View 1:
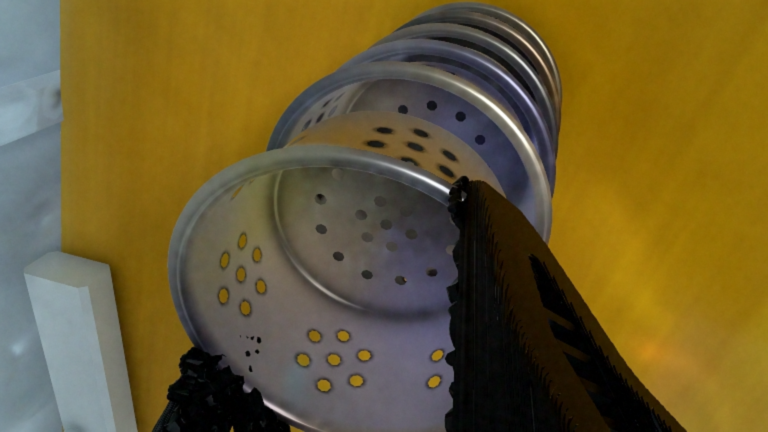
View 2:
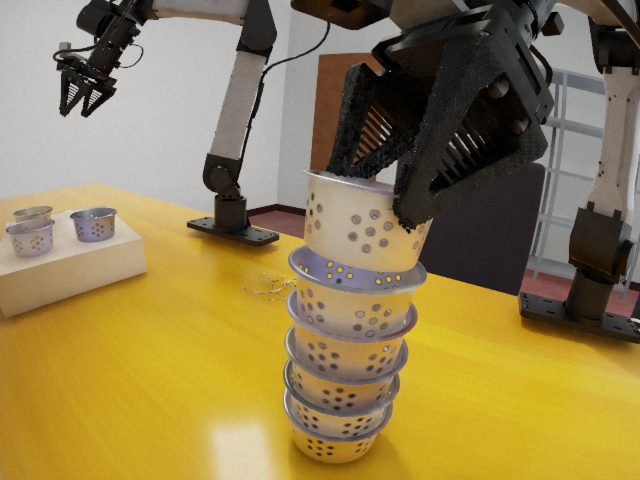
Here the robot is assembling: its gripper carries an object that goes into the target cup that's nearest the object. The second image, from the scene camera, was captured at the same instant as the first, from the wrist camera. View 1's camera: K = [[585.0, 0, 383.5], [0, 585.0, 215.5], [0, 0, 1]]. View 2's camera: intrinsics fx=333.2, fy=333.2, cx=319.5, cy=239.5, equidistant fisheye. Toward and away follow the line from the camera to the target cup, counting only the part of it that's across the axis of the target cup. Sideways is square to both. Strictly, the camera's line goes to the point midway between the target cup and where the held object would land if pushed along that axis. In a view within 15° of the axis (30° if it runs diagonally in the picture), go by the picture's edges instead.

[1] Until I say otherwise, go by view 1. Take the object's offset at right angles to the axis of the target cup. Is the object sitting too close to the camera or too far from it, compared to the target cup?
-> Too far
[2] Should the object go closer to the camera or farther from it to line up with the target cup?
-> Closer
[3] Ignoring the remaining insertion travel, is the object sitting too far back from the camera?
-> Yes.
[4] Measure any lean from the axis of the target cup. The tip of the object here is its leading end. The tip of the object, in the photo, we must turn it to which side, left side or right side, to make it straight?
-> right
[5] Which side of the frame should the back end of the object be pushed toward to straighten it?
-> Left
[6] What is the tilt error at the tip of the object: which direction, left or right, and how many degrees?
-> Left, 6°
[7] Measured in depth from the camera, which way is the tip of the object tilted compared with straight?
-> Toward the camera
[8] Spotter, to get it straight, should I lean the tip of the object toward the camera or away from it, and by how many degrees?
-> Away from the camera, 3°
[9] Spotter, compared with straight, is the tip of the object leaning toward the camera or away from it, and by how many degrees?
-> Toward the camera, 3°
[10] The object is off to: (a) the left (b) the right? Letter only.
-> a
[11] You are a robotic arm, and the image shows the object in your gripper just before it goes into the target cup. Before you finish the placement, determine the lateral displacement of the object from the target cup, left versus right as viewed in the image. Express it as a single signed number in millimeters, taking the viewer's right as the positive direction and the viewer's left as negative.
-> -0.8 mm
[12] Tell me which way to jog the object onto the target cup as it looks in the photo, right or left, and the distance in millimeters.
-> Right, 0.8 millimeters
